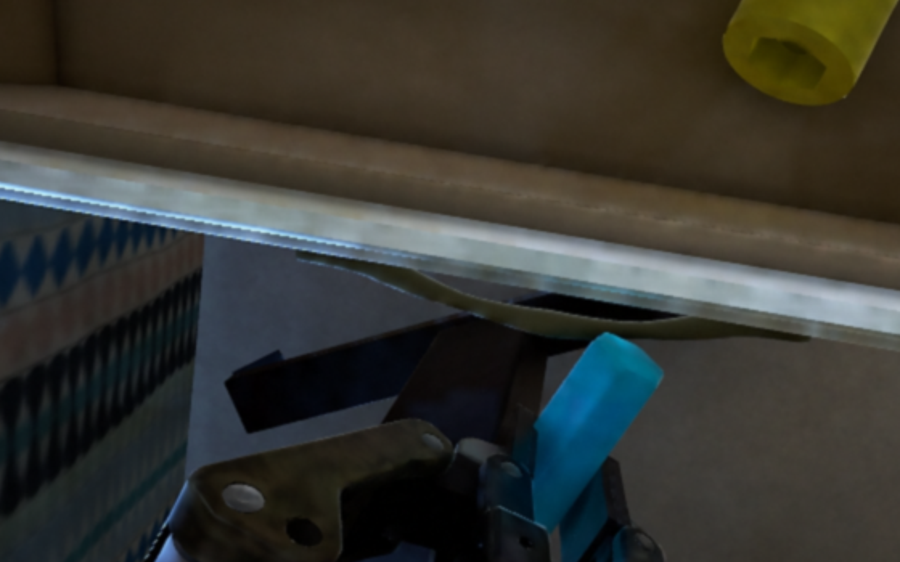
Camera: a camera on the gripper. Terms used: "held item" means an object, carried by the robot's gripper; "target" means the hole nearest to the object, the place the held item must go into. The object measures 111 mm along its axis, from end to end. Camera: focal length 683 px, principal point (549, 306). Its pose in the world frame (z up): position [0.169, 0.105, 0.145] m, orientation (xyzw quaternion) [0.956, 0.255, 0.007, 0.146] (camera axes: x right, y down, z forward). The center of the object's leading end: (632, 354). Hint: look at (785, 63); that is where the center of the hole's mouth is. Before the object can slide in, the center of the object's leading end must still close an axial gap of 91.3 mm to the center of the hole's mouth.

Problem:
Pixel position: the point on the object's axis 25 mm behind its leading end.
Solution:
(582, 426)
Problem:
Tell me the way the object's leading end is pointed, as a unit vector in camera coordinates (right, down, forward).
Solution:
[0.50, -0.80, -0.31]
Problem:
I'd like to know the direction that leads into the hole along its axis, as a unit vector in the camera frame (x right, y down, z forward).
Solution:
[0.48, -0.87, 0.10]
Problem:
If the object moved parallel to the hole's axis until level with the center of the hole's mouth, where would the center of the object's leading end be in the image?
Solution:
(787, 59)
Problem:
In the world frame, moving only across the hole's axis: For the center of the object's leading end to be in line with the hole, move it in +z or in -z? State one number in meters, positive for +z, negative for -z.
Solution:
-0.002
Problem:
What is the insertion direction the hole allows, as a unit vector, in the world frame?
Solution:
[0.00, 0.93, -0.37]
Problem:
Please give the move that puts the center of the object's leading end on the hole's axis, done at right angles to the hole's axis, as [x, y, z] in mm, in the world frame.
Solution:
[0.6, -0.9, -2.3]
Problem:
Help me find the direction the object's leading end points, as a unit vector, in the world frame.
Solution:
[0.02, 1.00, 0.04]
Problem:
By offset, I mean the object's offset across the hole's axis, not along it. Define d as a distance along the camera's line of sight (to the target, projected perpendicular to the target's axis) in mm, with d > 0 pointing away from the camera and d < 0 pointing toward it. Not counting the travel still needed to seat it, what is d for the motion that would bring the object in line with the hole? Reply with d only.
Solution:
3
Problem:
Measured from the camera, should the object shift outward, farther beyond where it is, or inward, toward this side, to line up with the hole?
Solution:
Outward
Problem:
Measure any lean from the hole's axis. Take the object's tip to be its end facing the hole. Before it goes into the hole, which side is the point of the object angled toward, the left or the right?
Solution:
It's angled toward the right.
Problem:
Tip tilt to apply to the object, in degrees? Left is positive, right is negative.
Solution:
+7°
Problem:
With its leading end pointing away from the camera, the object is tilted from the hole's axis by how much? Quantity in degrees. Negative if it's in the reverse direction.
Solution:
-24
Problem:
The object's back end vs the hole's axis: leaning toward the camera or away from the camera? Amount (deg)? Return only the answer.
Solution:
24° away
